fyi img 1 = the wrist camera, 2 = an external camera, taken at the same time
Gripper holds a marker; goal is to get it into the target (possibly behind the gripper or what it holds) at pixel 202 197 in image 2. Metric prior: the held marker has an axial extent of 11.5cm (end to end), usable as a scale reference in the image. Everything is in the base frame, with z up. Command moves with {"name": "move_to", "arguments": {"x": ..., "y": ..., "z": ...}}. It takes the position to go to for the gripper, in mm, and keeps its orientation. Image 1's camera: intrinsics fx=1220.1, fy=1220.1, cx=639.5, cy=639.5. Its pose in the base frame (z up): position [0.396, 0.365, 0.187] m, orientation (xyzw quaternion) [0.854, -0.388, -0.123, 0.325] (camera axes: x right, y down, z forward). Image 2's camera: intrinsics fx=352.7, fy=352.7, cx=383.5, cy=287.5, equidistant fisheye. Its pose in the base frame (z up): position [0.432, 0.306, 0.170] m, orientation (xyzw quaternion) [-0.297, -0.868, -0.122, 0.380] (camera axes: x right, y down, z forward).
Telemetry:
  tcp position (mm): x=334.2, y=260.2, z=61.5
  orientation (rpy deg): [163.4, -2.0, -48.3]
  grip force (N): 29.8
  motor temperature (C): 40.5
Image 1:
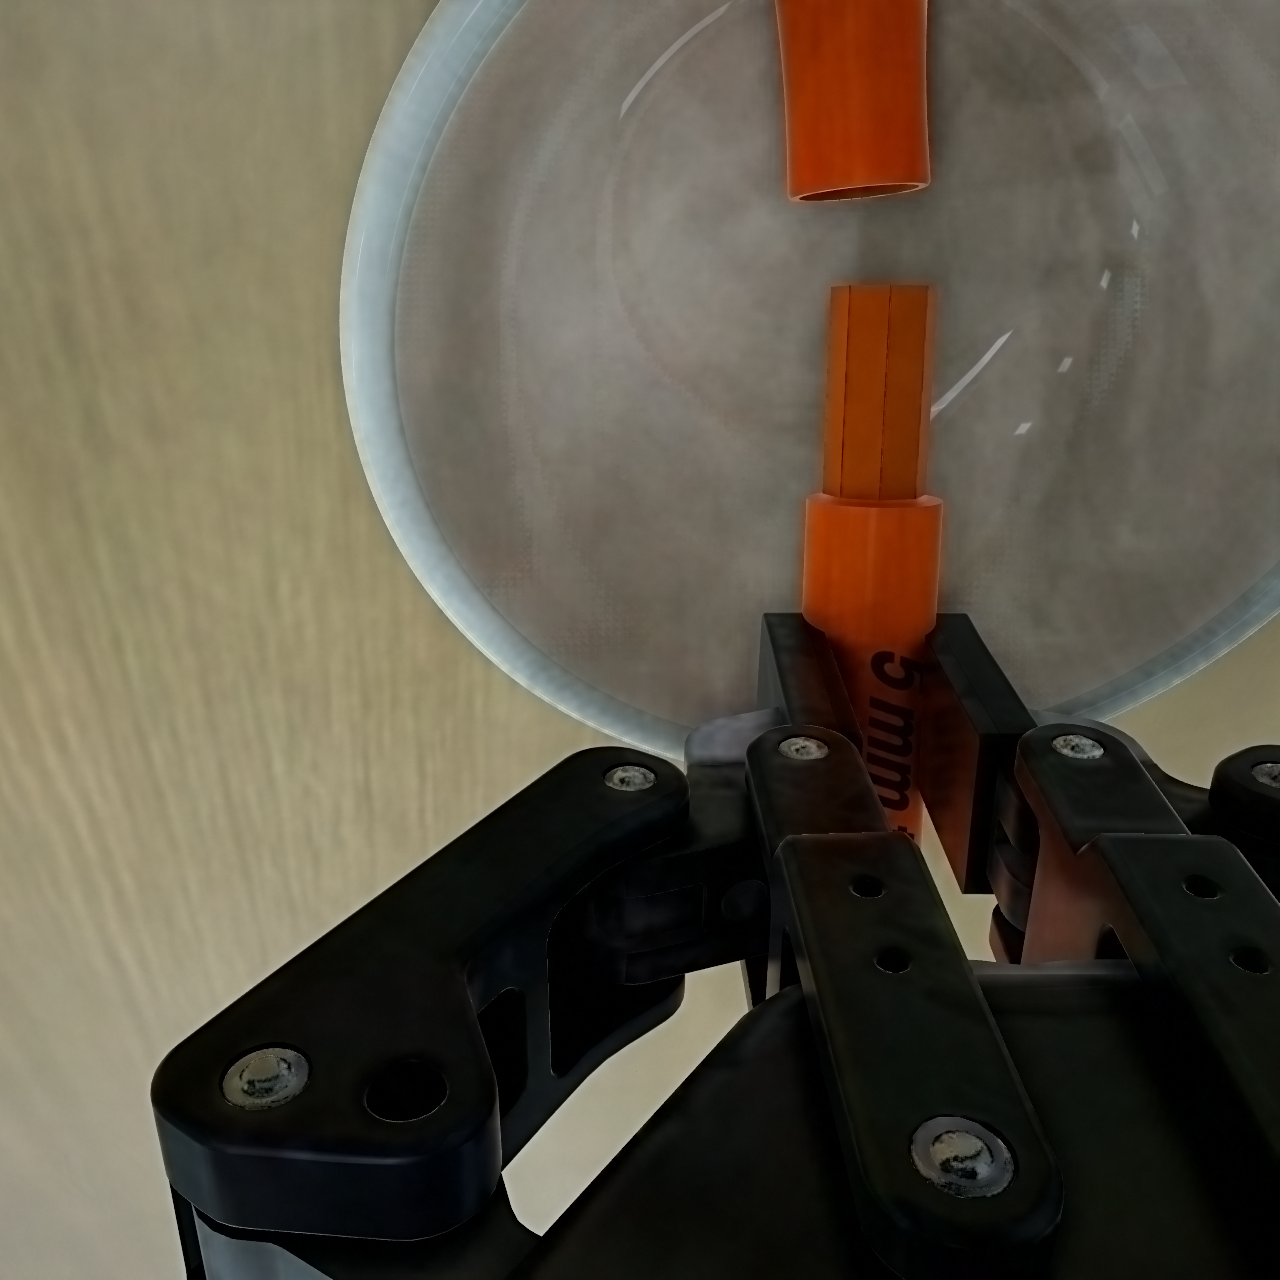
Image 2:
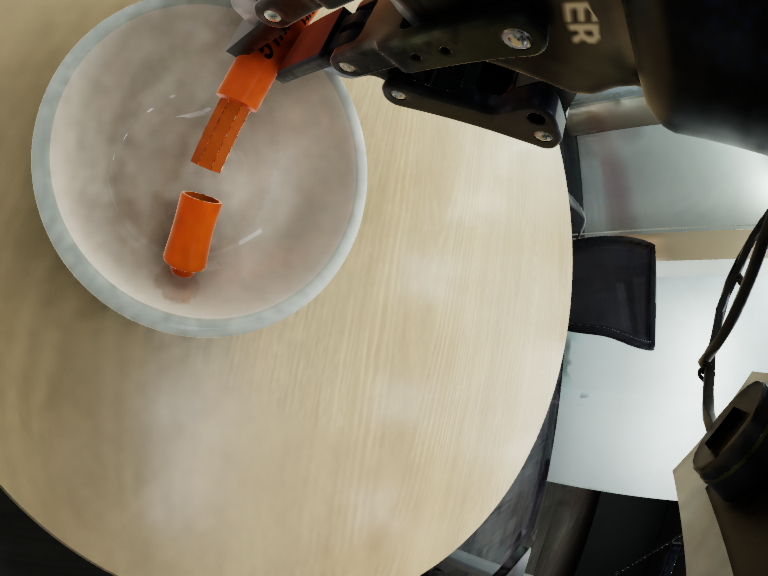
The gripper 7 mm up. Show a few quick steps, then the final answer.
Now at x=334.2, y=260.2, z=61.5
Move by x=0.0, y=0.0, z=7.0
x: 334.2 + 0.0 = 334.2
y: 260.2 + 0.0 = 260.2
z: 61.5 + 7.0 = 68.5
So: {"name": "move_to", "arguments": {"x": 334.2, "y": 260.2, "z": 68.5}}
